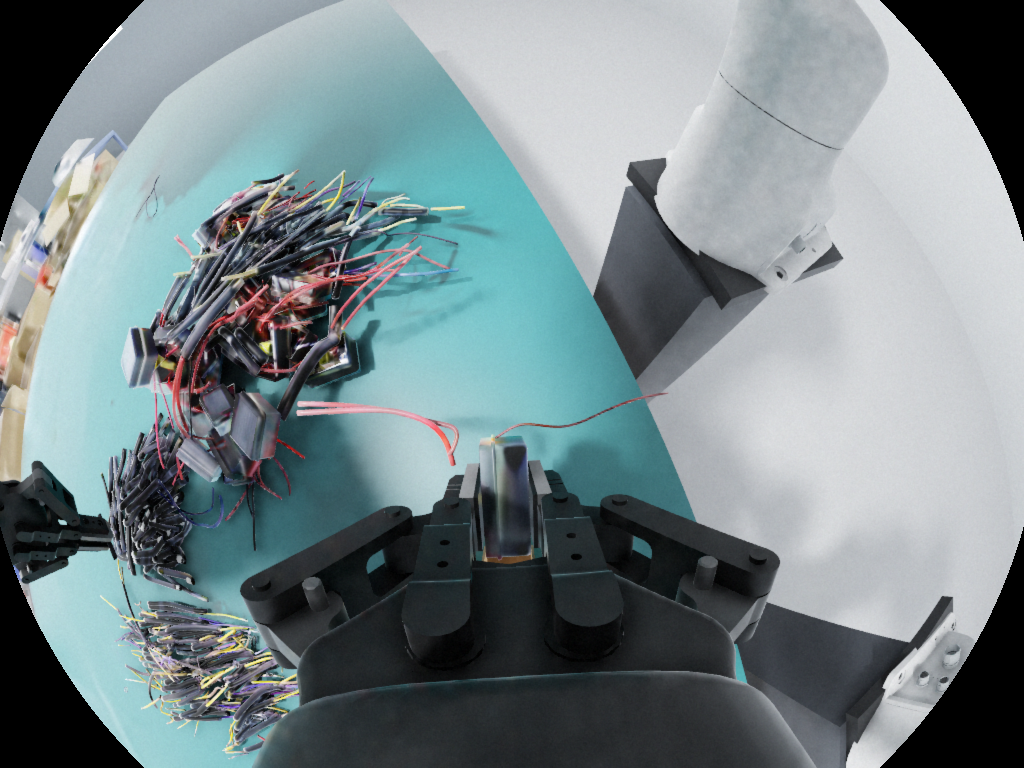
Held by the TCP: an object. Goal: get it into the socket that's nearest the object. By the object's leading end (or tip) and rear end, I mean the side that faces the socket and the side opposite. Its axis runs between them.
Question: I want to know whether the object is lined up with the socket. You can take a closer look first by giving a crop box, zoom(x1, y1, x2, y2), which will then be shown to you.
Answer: zoom(400, 340, 680, 620)
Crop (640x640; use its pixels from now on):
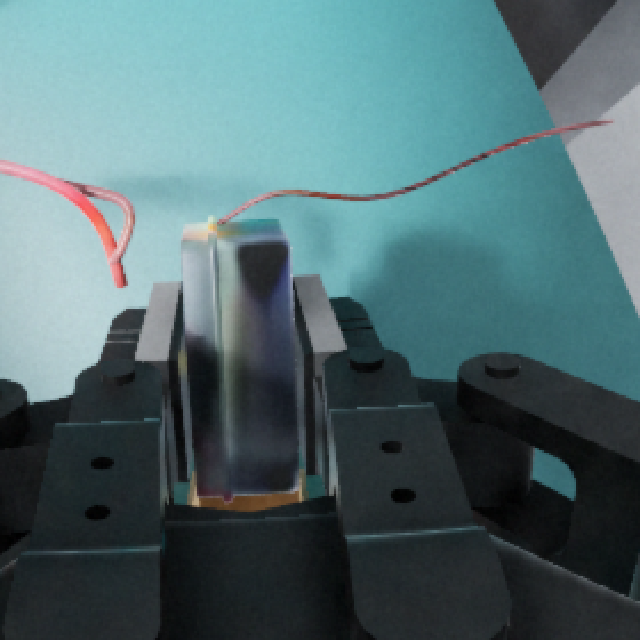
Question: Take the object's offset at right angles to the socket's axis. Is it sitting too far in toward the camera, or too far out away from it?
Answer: Too far in toward the camera
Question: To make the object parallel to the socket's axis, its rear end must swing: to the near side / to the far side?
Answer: near side
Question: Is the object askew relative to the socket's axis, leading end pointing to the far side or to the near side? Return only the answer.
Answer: near side
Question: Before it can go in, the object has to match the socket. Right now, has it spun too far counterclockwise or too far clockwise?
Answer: counterclockwise
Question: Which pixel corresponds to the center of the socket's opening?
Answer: [247, 506]
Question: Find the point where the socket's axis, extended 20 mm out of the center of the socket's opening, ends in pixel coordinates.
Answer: [242, 415]
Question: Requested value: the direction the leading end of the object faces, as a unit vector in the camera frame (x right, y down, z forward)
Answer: [0.05, 1.00, 0.00]
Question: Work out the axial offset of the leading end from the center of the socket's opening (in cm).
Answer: 1.00
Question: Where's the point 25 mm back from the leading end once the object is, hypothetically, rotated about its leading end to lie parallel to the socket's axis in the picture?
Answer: [238, 350]
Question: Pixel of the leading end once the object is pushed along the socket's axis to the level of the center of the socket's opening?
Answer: [248, 519]
